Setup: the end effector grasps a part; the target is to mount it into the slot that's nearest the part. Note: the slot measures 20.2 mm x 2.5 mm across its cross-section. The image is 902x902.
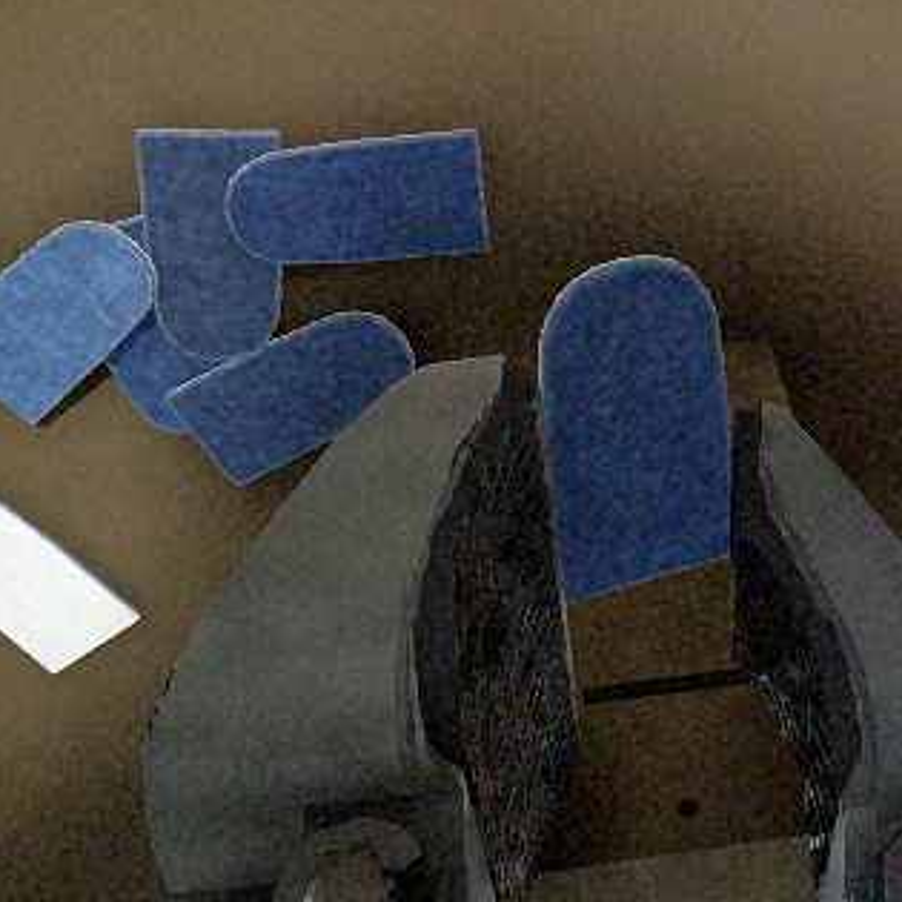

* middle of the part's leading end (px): [649, 575]
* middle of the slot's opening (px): [672, 685]
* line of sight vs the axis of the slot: 45.8°
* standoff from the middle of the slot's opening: 17.4 mm
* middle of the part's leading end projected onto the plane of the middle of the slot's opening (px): [659, 702]
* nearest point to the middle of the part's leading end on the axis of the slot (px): [662, 559]
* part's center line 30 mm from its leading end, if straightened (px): [627, 325]
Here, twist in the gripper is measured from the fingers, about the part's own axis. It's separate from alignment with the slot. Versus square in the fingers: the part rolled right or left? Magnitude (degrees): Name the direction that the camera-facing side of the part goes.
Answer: right, 16.3°
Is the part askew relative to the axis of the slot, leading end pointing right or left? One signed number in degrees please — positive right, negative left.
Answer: -0.3
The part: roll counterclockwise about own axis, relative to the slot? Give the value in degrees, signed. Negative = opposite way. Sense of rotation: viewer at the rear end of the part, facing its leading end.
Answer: 13.9
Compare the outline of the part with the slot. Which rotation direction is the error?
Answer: Counterclockwise
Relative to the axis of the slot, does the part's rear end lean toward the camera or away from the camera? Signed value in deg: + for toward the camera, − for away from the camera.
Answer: 0.2
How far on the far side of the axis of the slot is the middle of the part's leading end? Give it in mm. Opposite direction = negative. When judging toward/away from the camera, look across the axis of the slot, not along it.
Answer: -2.3
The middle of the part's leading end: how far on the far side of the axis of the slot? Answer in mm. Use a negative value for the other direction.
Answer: -2.3
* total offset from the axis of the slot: 2.7 mm
